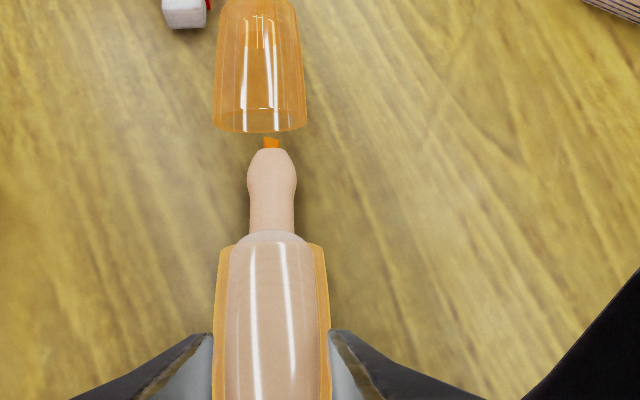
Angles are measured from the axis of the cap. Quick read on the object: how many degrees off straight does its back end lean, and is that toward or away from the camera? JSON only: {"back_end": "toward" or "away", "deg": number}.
{"back_end": "toward", "deg": 9.7}
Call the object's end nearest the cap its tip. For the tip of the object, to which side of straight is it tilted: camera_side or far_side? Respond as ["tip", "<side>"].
["tip", "far_side"]
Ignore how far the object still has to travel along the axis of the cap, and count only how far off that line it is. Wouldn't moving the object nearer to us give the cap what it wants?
Yes
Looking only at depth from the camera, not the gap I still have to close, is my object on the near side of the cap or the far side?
It's on the far side.
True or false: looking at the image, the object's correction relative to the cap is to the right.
False
